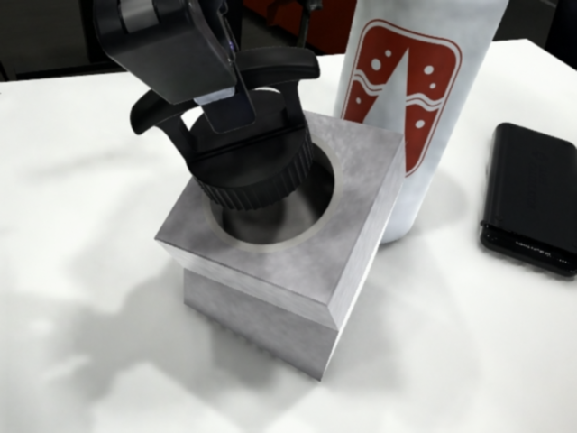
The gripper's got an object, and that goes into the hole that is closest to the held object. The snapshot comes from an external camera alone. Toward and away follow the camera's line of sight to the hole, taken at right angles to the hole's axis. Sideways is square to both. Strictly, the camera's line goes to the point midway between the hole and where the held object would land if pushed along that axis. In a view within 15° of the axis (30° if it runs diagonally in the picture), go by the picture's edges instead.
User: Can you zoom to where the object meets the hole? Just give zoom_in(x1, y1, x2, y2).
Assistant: zoom_in(120, 50, 410, 340)
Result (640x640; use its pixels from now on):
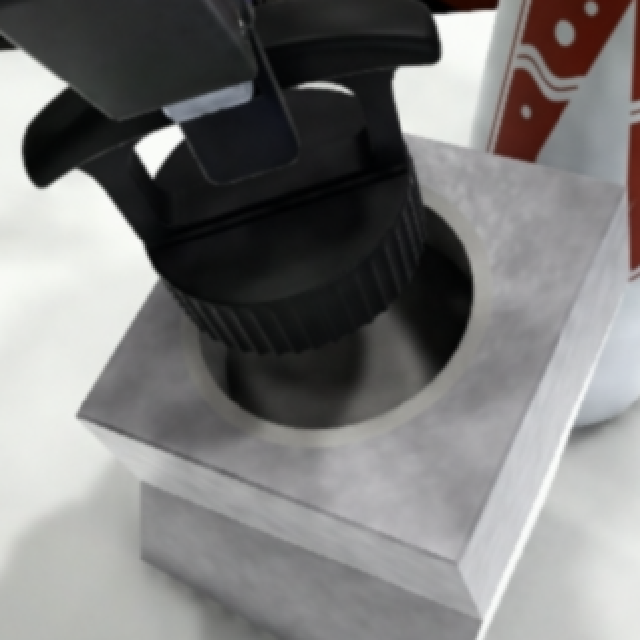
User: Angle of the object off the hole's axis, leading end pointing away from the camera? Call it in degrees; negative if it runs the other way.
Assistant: -4.0
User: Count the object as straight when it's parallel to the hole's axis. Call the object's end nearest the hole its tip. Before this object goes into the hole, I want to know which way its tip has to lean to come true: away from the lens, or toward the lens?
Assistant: Away from the lens
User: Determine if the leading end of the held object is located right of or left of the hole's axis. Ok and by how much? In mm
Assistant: left, 1.8 mm
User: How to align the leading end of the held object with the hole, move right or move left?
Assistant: right
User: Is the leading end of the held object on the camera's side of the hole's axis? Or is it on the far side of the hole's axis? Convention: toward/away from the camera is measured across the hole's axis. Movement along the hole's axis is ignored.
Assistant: far side
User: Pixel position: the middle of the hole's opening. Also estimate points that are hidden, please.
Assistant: (332,300)
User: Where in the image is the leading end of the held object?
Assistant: (298,245)
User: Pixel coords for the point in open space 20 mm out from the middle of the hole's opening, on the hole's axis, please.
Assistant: (311,257)
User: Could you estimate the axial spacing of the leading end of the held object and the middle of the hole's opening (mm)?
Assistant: 3.9 mm
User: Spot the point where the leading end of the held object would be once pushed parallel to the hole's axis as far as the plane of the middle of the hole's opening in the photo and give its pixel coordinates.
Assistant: (302,254)
